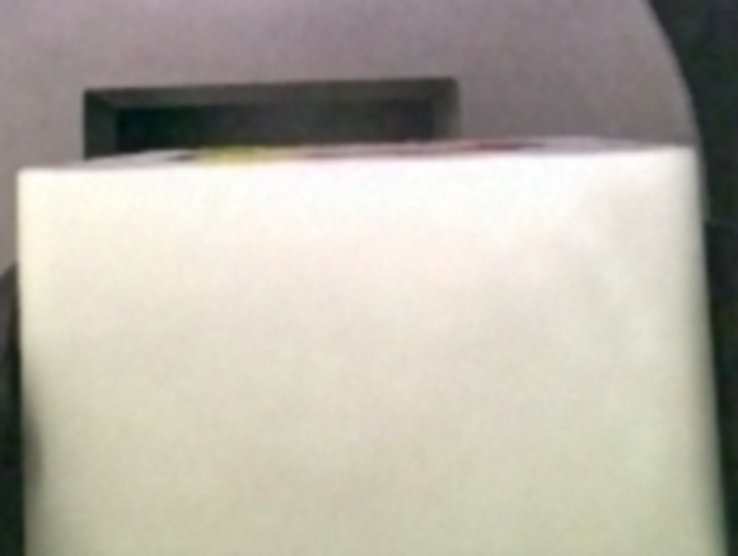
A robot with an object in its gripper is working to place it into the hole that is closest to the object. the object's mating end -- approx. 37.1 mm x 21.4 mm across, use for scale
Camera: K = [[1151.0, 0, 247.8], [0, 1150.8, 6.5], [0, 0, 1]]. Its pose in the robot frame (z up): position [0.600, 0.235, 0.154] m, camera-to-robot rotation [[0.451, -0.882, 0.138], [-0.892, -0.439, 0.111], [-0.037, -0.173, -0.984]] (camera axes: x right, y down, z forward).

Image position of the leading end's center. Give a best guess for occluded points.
(371, 268)

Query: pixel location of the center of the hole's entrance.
(273, 194)

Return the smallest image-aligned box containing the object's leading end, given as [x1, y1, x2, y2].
[152, 135, 603, 397]

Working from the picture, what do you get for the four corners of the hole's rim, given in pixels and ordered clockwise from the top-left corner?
(83, 89), (458, 76), (472, 305), (84, 316)

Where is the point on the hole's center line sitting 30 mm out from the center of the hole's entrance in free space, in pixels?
(267, 189)

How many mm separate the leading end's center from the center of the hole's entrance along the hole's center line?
Unclear when looking along the axis: roughly 10 to 23 mm. A look from the side would help.

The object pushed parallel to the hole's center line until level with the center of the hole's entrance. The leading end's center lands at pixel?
(358, 259)

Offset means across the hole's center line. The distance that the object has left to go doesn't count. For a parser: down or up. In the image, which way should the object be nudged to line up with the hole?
up

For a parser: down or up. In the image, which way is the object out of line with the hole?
down

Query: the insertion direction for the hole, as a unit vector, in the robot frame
[0.00, 0.00, -1.00]

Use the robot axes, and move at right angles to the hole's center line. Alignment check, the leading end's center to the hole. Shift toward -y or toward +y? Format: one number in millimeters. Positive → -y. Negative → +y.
-10.4

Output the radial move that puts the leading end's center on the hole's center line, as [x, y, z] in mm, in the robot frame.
[1.8, 10.4, 0.0]

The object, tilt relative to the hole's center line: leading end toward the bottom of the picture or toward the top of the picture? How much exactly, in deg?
Up, 5 degrees

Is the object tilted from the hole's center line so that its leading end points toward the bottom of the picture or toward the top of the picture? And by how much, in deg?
Up, 5 degrees

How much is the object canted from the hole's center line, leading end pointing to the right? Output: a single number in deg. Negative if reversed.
5

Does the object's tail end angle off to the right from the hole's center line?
No
